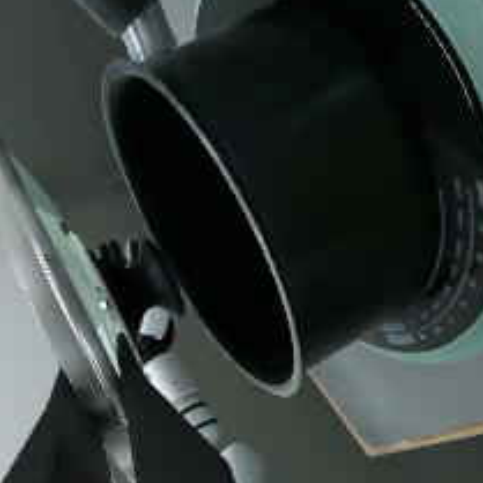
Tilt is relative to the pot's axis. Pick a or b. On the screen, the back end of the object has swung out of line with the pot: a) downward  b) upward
b

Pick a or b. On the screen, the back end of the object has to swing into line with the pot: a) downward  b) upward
a

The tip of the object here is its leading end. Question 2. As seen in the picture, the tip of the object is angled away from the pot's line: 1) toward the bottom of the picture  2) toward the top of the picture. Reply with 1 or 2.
1

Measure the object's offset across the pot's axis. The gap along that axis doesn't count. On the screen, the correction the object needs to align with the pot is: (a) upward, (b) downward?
(a) upward
